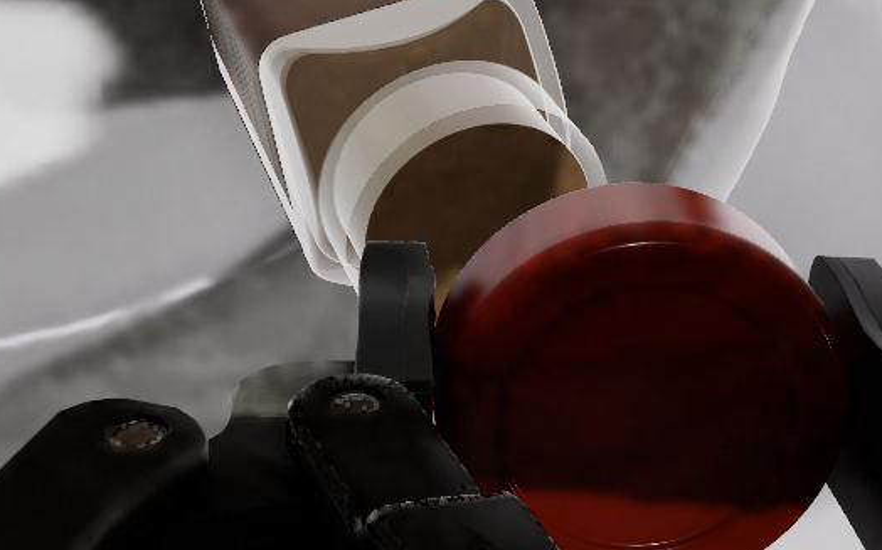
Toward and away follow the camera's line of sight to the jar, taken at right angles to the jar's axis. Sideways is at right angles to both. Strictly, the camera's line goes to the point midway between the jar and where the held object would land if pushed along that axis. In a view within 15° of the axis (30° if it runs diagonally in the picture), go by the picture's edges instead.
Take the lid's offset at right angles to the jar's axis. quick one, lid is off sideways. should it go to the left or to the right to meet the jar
to the left

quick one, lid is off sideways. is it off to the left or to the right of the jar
to the right

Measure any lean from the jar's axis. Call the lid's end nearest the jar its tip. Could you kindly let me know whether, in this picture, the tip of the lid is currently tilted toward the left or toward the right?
The tip is tilted toward the right.

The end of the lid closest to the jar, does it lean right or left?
It leans right.

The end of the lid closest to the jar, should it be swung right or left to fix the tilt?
It should be swung left.

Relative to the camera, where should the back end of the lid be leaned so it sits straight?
Away from the camera

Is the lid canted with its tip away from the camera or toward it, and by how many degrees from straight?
Tip away from the camera, 19.1°

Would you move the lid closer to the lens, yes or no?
No

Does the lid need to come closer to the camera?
No.
